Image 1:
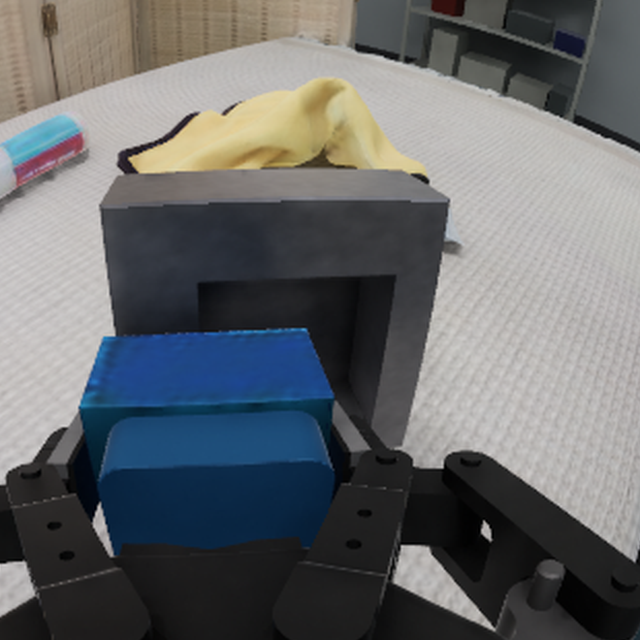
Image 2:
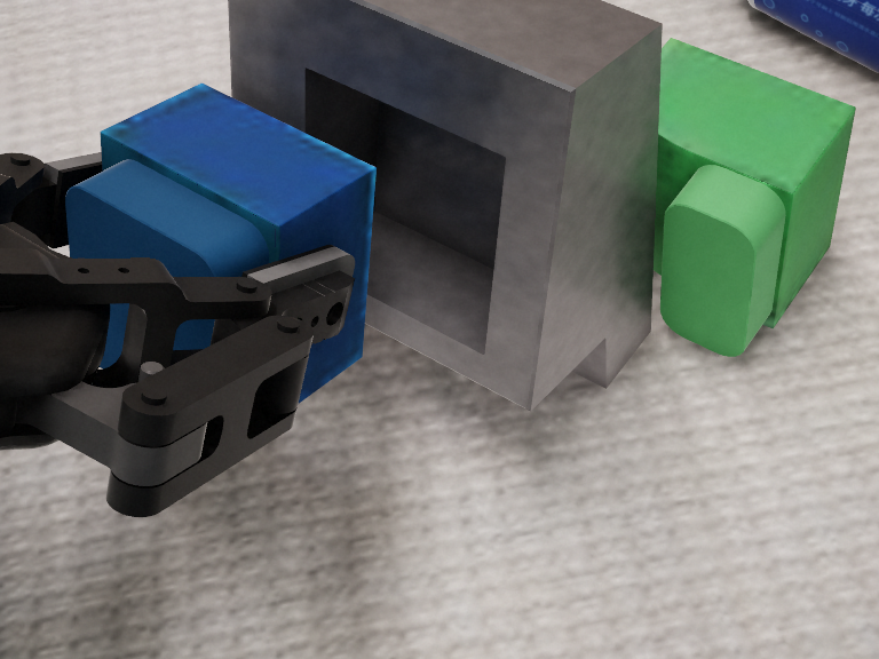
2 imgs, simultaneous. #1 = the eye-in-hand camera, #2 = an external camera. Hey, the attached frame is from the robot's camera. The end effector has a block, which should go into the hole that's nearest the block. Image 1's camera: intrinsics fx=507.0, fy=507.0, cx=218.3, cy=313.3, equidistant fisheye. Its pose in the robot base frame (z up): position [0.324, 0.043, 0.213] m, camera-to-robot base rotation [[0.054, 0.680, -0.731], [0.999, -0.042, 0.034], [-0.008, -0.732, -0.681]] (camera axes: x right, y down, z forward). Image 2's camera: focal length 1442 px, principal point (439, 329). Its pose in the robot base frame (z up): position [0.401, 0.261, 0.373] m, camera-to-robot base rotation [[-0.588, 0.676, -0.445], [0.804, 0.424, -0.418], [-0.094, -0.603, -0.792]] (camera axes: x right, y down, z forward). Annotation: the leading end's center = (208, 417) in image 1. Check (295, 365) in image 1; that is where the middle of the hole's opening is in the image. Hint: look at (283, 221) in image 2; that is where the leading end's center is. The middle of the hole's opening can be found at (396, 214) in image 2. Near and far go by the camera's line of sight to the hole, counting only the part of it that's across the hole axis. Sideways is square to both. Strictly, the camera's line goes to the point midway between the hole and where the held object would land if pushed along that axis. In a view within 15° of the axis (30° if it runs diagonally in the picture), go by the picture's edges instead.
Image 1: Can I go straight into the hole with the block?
Not yet. Swing the block's back end 3° farther from the camera, pivoting on its leading end. Shift the block 32.3 mm right and 5.9 mm closer to the camera. Then push it straight in.
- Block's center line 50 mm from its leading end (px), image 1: (212, 530)
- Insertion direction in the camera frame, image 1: [-0.06, -0.47, 0.88]
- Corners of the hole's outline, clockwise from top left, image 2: (305, 67), (506, 157), (484, 355), (305, 262)
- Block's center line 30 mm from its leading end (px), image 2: (208, 266)
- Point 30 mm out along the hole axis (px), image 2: (326, 266)
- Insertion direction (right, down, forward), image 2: [0.59, -0.50, 0.64]
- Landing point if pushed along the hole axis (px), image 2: (309, 204)
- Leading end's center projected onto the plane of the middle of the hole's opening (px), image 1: (207, 396)
